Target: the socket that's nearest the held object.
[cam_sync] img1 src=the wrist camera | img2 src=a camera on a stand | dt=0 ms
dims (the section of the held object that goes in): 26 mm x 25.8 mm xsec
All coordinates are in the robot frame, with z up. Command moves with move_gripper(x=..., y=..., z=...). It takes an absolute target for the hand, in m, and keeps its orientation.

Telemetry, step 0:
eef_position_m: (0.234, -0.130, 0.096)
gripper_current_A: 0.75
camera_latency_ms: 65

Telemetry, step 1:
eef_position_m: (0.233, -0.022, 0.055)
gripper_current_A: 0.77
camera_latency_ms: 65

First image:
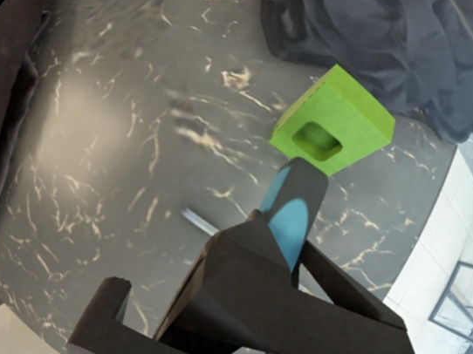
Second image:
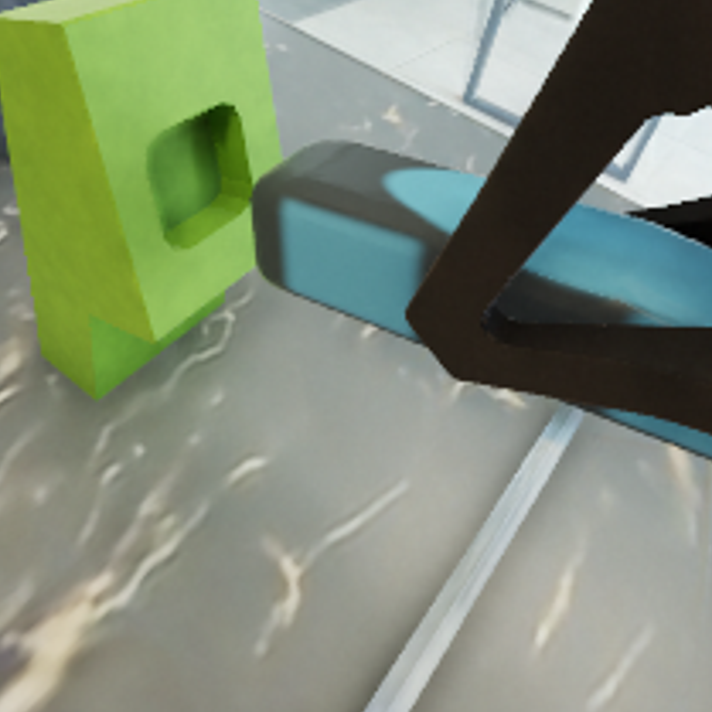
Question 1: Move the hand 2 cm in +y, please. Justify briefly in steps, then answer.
Now at (0.233, -0.022, 0.055)
Move by (0.000, 0.020, 0.000)
x: 0.233 + 0.000 = 0.233
y: -0.022 + 0.020 = -0.002
z: 0.055 + 0.000 = 0.055
Answer: move_gripper(x=0.233, y=-0.002, z=0.055)
